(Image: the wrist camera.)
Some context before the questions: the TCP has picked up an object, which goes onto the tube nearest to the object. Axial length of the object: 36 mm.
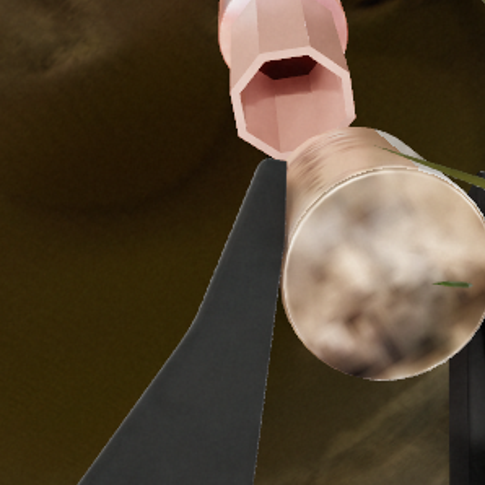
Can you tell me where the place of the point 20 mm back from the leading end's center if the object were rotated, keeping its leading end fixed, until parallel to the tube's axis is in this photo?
[368, 284]
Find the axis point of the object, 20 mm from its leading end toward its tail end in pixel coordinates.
[371, 242]
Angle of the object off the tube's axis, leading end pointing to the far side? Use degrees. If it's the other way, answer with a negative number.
17
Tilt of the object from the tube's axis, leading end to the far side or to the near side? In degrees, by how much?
17 degrees to the far side
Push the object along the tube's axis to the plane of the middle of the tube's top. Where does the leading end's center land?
[340, 161]
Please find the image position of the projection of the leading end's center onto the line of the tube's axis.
[300, 149]
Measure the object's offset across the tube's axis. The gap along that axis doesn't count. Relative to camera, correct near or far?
Near
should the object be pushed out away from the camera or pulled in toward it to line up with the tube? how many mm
pulled in toward the camera, 12 mm
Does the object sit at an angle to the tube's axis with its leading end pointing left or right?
Left
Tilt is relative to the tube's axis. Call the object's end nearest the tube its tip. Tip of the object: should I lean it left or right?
Right.
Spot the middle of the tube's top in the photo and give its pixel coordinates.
[293, 104]
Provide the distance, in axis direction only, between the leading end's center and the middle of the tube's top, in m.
0.016
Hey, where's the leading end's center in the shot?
[351, 209]
